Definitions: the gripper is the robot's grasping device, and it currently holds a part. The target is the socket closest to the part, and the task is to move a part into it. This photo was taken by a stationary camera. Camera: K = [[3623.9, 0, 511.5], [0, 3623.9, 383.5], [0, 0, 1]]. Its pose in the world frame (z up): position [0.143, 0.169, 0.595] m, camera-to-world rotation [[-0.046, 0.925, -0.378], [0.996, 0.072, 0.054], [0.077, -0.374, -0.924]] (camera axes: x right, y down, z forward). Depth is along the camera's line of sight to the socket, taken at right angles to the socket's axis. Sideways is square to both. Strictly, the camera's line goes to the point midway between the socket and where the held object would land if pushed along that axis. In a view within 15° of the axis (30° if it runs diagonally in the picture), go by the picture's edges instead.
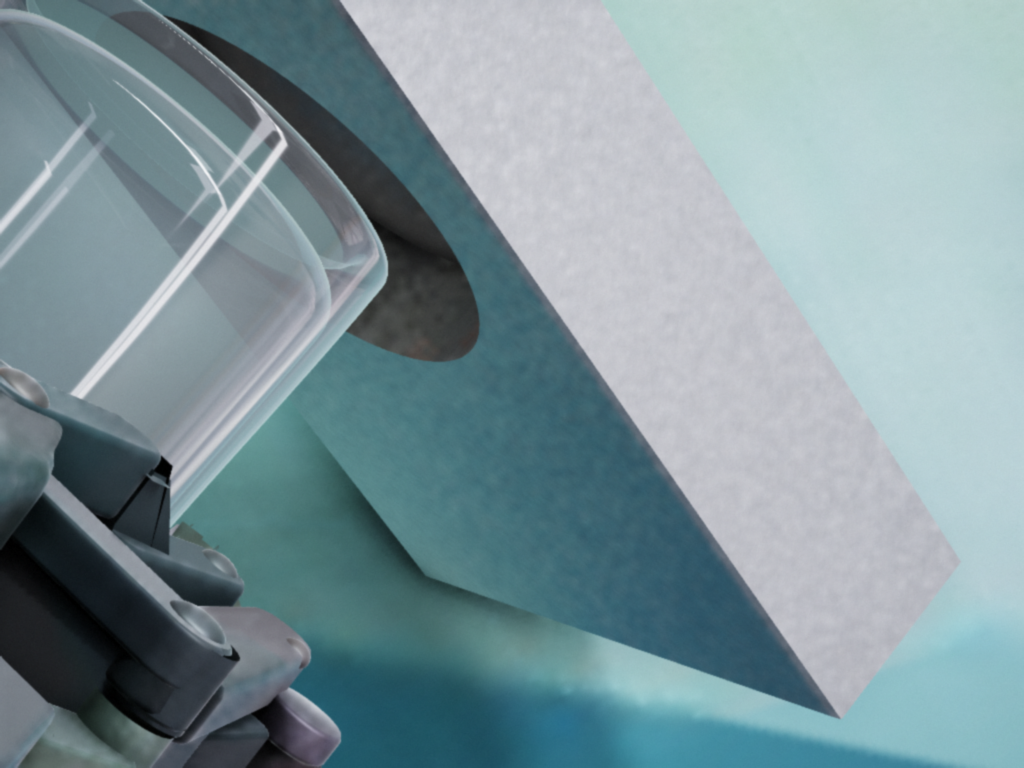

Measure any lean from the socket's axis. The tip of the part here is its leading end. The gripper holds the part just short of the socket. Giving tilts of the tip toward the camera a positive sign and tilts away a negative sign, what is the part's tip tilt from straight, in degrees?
+7°
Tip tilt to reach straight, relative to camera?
7° away from the camera.
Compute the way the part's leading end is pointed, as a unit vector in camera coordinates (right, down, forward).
[0.62, -0.75, 0.22]
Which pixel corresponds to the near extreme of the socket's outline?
(346, 127)
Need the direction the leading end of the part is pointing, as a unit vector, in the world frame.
[-0.81, 0.58, 0.12]
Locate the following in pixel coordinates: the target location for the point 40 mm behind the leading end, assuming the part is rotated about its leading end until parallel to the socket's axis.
(13, 319)
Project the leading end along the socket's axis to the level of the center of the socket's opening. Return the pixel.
(227, 84)
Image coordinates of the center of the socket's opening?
(284, 191)
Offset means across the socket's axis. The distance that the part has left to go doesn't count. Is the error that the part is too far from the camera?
No
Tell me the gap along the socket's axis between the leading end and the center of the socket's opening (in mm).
7 mm
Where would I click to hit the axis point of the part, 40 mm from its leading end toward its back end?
(13, 329)
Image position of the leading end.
(198, 116)
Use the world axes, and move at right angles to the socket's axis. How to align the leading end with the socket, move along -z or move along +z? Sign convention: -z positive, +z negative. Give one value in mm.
21
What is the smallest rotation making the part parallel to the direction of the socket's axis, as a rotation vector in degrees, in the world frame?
[-4, -6, 1]
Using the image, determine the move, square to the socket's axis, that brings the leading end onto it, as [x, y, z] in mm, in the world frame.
[6.1, 8.8, -21.3]
